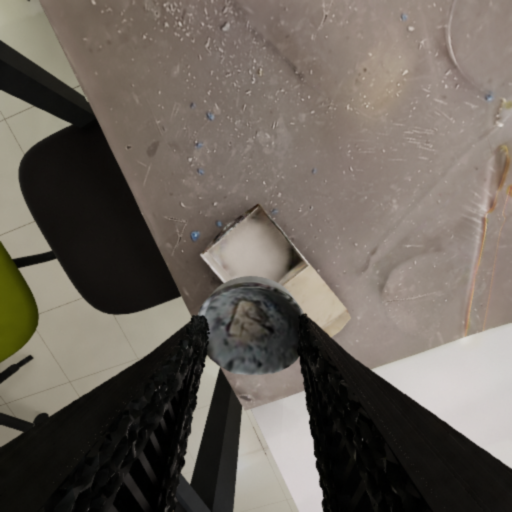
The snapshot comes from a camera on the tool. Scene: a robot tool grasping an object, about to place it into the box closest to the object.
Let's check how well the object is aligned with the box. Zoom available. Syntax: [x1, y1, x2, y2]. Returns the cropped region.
[120, 170, 390, 440]
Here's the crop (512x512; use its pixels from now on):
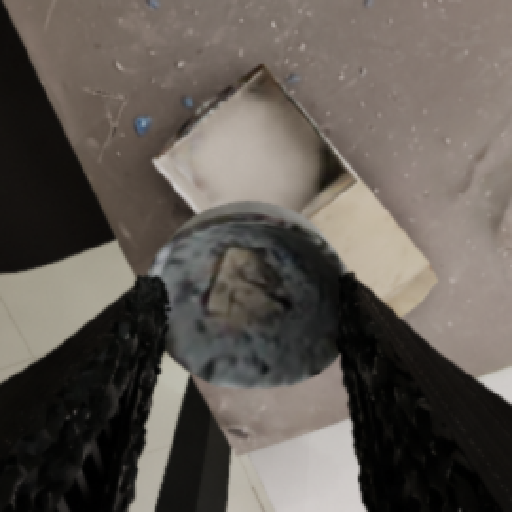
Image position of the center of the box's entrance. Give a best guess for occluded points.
(256, 172)
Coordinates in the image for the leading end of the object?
(250, 280)
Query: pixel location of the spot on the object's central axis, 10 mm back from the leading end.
(249, 303)
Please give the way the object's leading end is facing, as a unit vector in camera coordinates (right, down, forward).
[0.01, -0.27, 0.96]
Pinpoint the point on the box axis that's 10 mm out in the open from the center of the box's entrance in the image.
(255, 178)
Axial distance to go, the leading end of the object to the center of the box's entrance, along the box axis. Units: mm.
Hard to tell from nearly end-on: about 23 to 37 mm. A look from the side would settle it.
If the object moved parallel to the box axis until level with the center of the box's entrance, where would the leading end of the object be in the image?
(253, 234)
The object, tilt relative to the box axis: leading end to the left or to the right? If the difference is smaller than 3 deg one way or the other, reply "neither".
neither
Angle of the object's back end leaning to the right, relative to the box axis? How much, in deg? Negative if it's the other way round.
1
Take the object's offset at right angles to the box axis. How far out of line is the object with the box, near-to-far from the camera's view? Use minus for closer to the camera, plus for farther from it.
+23.2 mm
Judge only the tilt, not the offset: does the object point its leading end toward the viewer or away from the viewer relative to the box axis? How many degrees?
toward, 4 deg
